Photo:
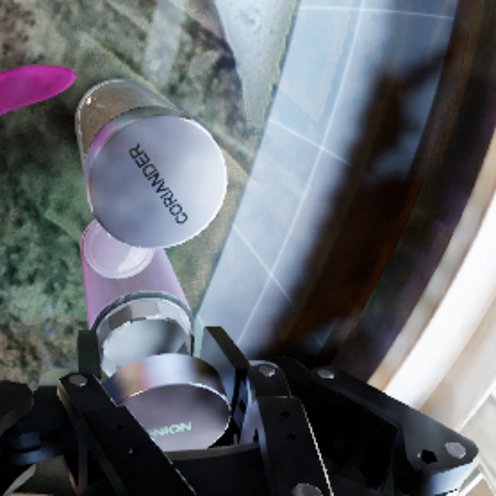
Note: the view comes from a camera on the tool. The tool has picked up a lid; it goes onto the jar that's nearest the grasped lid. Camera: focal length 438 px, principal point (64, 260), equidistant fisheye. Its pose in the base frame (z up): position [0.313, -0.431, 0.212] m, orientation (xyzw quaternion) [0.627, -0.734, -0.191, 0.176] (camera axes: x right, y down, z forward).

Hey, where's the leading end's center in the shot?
(159, 400)
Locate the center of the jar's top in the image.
(147, 353)
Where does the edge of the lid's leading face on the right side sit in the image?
(221, 384)
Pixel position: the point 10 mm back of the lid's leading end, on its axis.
(164, 423)
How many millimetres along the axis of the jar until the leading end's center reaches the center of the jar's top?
25.8 mm
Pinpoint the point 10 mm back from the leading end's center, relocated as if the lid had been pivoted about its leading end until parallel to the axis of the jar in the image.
(165, 423)
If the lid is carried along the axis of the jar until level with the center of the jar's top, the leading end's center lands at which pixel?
(147, 350)
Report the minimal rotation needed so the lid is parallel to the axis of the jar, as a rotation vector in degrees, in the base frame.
[1, 1, 0]
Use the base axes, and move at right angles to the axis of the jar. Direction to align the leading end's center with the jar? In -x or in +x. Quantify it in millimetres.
2.1 mm -x
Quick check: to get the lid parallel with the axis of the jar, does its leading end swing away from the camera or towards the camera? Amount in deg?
0°
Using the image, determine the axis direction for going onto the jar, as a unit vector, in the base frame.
[0.00, 0.00, -1.00]
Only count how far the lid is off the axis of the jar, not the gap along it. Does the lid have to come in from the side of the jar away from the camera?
No
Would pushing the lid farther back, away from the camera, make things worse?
No
